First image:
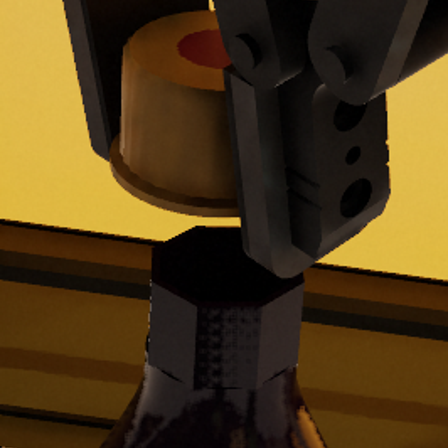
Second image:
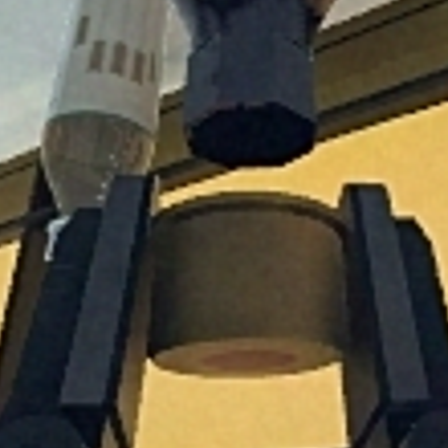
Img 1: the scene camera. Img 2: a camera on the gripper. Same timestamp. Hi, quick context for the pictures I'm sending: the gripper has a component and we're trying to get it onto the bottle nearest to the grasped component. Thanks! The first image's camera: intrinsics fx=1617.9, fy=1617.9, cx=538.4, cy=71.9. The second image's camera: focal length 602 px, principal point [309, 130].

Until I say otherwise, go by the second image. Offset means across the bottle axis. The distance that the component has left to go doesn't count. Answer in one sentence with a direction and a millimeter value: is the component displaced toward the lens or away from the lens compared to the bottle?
It is displaced 4 mm toward the lens.
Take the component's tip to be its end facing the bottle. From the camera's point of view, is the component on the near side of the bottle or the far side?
The near side.
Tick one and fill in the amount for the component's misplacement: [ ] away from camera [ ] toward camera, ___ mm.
Toward camera, 4 mm
